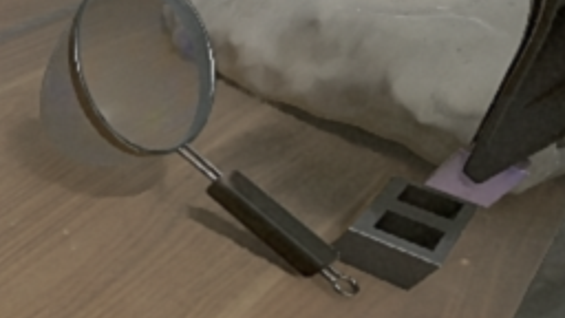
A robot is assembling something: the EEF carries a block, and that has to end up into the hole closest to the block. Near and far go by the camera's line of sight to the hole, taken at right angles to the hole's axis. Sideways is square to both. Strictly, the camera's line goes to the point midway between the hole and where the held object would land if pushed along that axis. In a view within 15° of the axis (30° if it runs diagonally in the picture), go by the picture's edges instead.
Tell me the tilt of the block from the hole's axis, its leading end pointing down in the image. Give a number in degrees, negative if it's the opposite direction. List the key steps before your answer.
Leading end at (453, 193)
10 mm back along its center line: (473, 176)
If it were straight, that would be at (473, 177)
The difference has a component of 0.3 px up in the image
At about 2.13 px/mm, that's 0.3 / 2.13 = 0.1 mm
Its rear end leans asin(0.1 / 10) = 1° that way, so its leading end points down in the image
Final answer: 1
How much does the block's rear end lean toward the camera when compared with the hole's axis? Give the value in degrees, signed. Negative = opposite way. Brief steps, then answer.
If it were straight, the block would be seen about 74° from end-on
It's seen about 87° from end-on
Its rear end leans 87 - 74 = 13° away from the camera, so its leading end points toward the camera
Final answer: -13
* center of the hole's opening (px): (409, 229)
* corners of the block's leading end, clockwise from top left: (423, 180), (483, 203), (486, 208), (423, 184)
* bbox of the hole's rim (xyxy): [372, 209, 446, 251]
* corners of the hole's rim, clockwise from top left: (387, 209), (446, 232), (433, 251), (372, 227)
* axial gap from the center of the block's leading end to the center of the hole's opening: 23.9 mm
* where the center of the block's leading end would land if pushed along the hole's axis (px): (409, 229)
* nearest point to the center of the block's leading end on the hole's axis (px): (452, 193)
